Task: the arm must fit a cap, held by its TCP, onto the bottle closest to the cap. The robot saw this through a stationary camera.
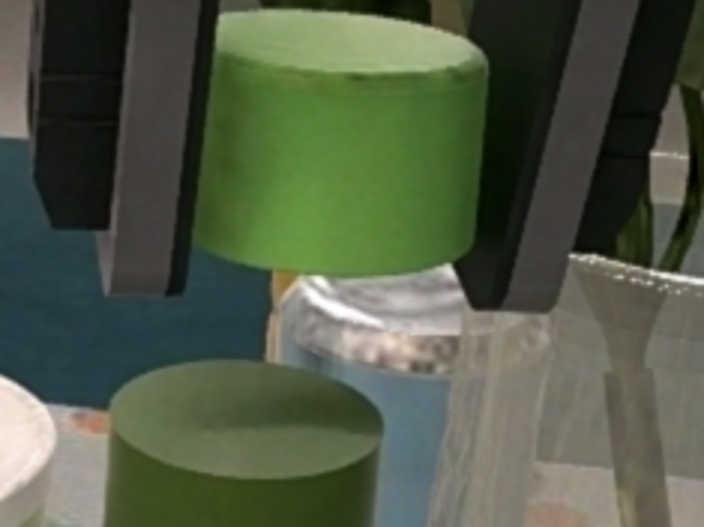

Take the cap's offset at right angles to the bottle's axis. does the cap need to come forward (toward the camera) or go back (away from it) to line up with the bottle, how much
forward, 5.7 mm
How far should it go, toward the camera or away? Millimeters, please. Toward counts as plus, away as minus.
+5.7 mm
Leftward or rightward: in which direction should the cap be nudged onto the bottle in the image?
Leftward
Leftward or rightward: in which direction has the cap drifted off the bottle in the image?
Rightward
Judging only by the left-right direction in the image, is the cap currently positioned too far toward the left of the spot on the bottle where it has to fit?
No
